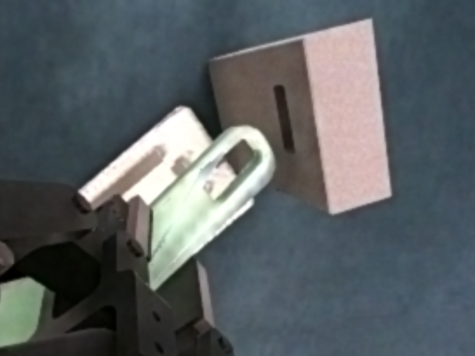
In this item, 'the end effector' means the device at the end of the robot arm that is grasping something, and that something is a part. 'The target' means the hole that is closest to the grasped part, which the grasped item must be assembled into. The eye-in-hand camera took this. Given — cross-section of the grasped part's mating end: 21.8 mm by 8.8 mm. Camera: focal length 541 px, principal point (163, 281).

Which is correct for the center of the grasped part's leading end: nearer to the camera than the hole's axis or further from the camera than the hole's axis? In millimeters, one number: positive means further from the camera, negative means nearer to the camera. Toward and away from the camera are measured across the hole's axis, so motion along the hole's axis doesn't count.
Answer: -0.9
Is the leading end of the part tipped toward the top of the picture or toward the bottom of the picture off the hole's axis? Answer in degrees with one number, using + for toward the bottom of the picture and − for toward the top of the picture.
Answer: -26
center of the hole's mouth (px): (284, 120)
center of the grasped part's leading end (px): (262, 140)
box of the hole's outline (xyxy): [272, 85, 295, 154]
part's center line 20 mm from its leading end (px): (219, 181)
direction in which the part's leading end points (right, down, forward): [0.72, -0.69, 0.05]
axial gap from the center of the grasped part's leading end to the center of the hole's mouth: 9.4 mm
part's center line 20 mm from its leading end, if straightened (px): (206, 157)
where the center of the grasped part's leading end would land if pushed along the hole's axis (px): (288, 132)
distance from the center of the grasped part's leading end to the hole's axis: 4.5 mm
